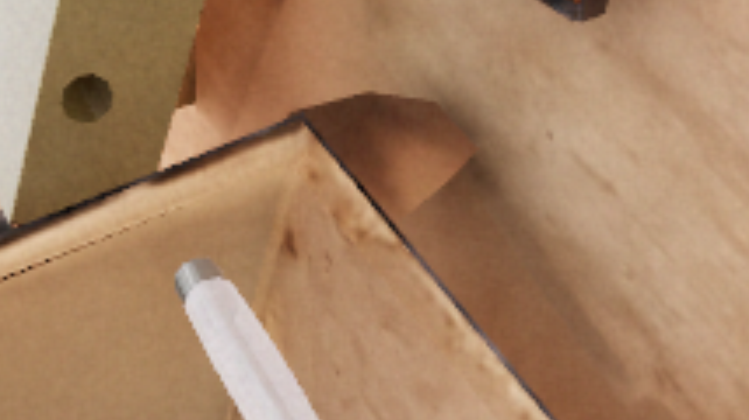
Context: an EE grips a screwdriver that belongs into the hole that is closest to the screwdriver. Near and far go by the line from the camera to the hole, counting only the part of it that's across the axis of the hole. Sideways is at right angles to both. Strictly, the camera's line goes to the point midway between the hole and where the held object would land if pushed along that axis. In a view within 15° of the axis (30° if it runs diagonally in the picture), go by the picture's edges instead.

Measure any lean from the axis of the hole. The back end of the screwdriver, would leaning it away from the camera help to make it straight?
No
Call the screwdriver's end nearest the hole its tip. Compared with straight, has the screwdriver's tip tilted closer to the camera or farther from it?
Closer to the camera.
